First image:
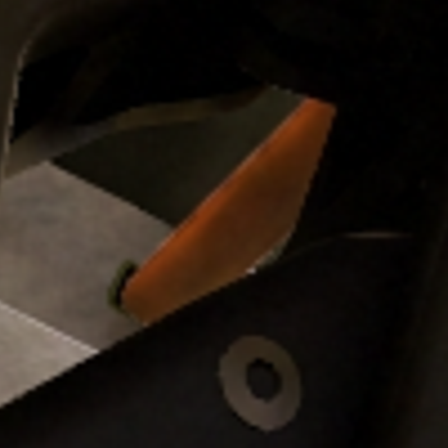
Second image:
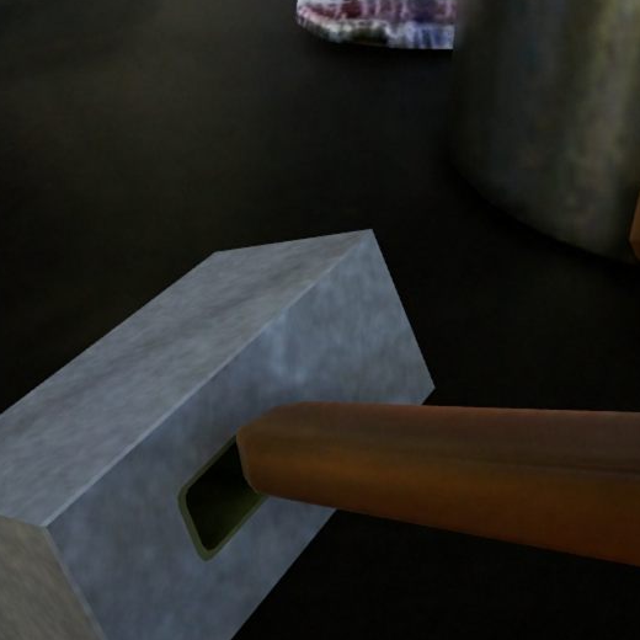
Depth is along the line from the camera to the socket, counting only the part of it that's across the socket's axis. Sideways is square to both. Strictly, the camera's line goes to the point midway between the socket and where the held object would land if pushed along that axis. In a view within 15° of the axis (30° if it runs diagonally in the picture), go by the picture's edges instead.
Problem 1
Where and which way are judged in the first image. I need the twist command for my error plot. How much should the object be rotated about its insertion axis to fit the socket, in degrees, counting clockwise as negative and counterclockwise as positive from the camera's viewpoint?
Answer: 12°
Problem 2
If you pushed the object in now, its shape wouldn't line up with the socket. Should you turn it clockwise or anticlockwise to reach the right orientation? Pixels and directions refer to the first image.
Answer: Turn it anticlockwise.
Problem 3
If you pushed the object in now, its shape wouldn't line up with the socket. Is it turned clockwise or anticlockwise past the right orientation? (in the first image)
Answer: It's turned clockwise past it.
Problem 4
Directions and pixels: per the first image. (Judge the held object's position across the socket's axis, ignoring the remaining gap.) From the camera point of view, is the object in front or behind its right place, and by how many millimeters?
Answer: In front, 6 mm
